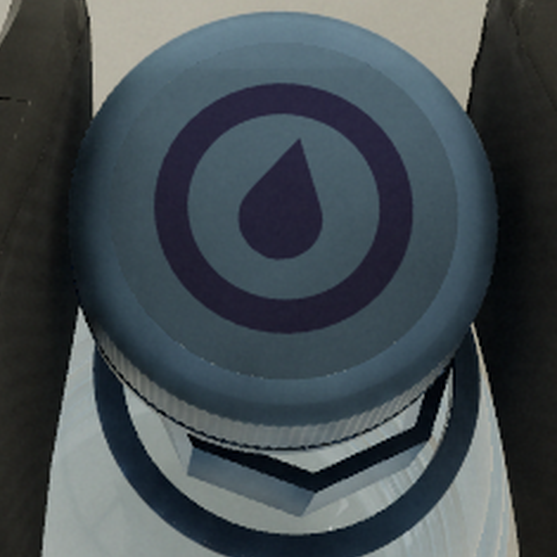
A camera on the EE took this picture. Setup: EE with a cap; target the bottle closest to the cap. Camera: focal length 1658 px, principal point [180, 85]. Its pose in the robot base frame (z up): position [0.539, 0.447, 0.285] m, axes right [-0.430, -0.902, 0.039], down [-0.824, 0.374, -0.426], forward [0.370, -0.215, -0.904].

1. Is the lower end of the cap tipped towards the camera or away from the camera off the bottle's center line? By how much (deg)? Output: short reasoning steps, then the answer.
If it were straight, the cap would be seen about 20° from end-on
It's seen about 14° from end-on
Its top leans 20 - 14 = 6° towards the camera, so its lower end points away from the camera
So: Away, 6 degrees

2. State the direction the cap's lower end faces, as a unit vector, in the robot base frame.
[0.07, -0.09, -0.99]

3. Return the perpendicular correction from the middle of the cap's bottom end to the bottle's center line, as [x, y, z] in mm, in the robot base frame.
[-5.7, 0.2, 0.0]

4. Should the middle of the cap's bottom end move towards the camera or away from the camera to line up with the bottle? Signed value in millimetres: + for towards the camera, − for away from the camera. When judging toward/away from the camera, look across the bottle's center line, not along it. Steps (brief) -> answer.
Lower end at [275, 250], bottle at [302, 327]
Gap along the axis ≈ 3.2 mm
Pushed straight on, it lands at [271, 264]
Its miss has a component of 50.9 px away from the camera
Scale that way ≈ 12.06 px/mm
Offset = 50.9 / 12.06 = 4.2 mm
So: 4.2
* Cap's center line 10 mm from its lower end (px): [281, 217]
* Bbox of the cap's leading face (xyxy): [73, 61, 477, 455]
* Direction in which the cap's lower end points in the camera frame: [0.01, 0.33, 0.94]
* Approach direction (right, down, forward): [-0.04, 0.43, 0.90]
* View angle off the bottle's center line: 18 degrees
